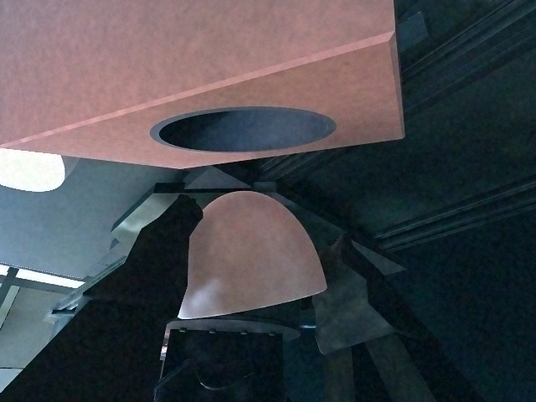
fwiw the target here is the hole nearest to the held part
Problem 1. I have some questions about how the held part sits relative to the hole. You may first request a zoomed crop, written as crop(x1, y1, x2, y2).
crop(70, 0, 400, 330)
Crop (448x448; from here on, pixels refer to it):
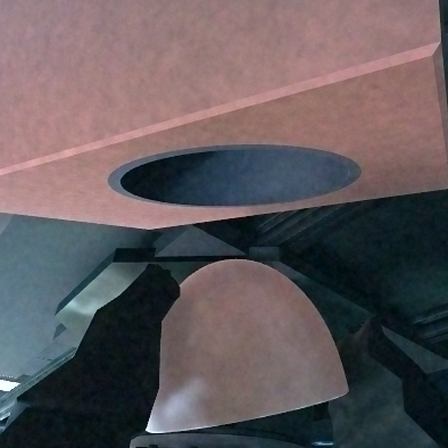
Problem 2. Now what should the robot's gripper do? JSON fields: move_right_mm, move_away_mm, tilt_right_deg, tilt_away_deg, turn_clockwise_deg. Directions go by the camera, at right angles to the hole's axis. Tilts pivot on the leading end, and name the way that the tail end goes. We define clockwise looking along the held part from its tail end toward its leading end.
{"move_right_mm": 3.1, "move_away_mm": -11.1, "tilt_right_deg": -6, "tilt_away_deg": 14, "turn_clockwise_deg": 0}
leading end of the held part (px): (225, 263)
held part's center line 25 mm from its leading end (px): (246, 387)
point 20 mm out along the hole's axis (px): (243, 297)
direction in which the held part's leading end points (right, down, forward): [-0.18, -0.95, 0.24]
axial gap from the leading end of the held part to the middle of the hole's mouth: 13 mm
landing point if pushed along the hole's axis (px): (222, 198)
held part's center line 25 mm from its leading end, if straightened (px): (232, 384)
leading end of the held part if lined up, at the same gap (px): (241, 259)
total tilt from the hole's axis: 15 degrees
